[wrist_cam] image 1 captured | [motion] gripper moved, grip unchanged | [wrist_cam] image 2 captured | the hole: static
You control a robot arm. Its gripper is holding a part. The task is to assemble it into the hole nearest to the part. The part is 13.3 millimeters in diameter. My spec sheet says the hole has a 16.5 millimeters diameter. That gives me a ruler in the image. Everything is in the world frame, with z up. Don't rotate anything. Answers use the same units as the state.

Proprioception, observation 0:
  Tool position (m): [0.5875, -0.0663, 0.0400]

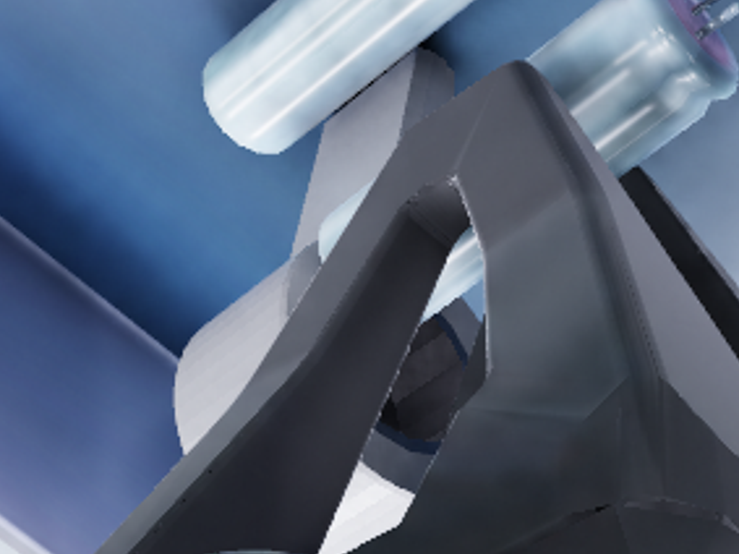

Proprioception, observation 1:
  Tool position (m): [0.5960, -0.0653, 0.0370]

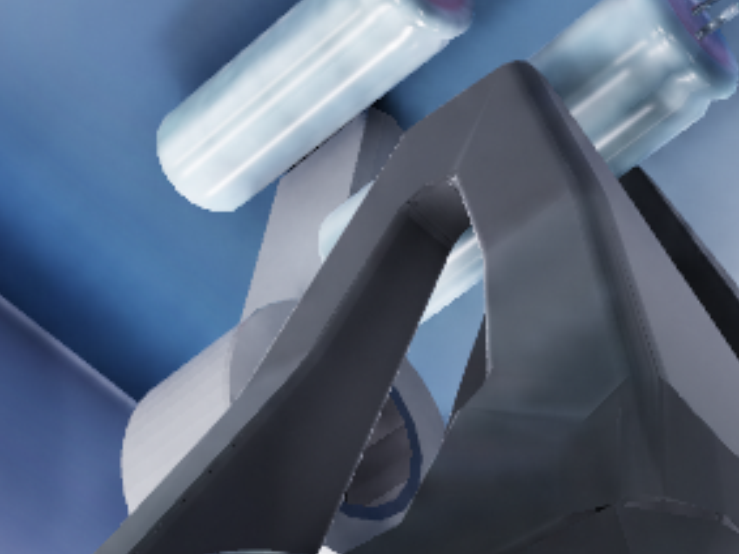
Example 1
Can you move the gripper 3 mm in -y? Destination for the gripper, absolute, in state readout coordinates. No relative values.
[0.5960, -0.0683, 0.0370]

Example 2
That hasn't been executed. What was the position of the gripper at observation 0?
[0.5875, -0.0663, 0.0400]
